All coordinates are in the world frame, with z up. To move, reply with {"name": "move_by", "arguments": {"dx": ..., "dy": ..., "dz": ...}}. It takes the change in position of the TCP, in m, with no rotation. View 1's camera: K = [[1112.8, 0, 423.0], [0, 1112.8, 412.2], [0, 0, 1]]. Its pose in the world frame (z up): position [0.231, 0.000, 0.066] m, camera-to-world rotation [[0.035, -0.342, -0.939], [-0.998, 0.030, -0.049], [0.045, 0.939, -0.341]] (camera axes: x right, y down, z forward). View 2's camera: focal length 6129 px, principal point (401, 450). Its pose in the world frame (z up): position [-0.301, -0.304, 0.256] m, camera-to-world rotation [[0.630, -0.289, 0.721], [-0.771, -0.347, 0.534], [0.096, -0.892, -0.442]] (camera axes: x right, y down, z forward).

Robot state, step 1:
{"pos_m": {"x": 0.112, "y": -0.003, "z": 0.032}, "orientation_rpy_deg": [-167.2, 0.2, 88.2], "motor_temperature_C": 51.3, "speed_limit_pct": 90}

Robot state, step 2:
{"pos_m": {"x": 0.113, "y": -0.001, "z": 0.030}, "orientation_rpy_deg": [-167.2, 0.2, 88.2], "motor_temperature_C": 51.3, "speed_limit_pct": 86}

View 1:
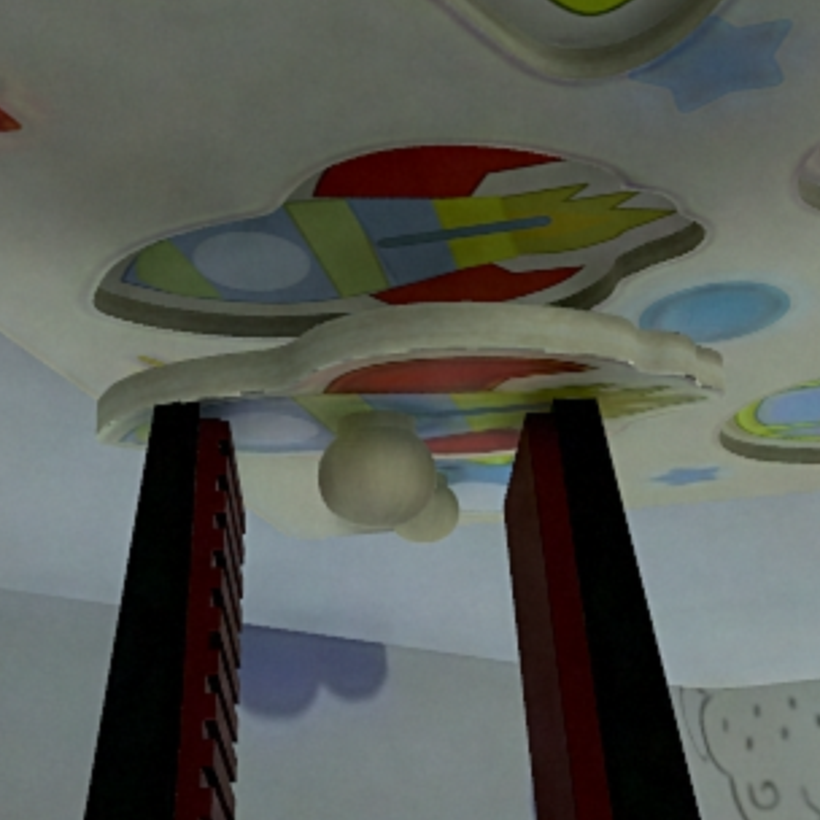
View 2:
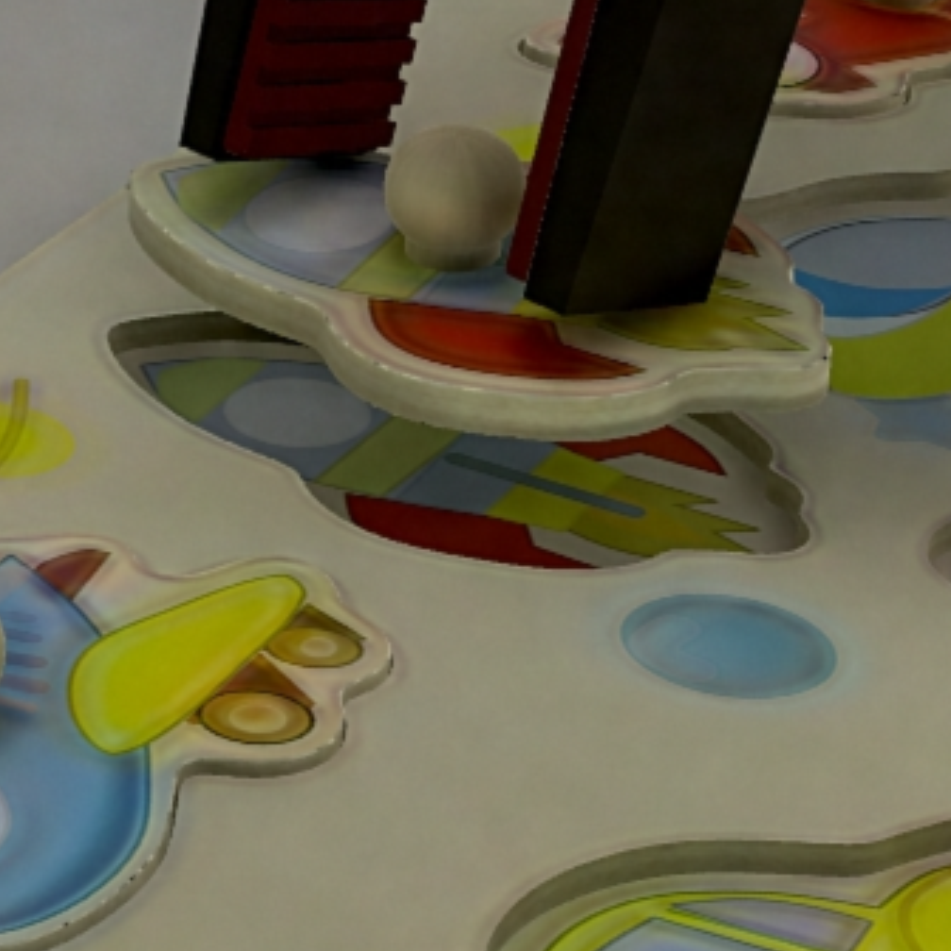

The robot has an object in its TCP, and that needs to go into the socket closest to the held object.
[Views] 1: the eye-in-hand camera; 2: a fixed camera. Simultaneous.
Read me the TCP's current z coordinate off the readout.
0.030 m

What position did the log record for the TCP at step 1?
{"x": 0.112, "y": -0.003, "z": 0.032}

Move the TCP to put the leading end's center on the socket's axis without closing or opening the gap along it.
{"name": "move_by", "arguments": {"dx": 0.000, "dy": 0.001, "dz": 0.000}}

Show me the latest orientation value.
[-167.2, 0.2, 88.2]
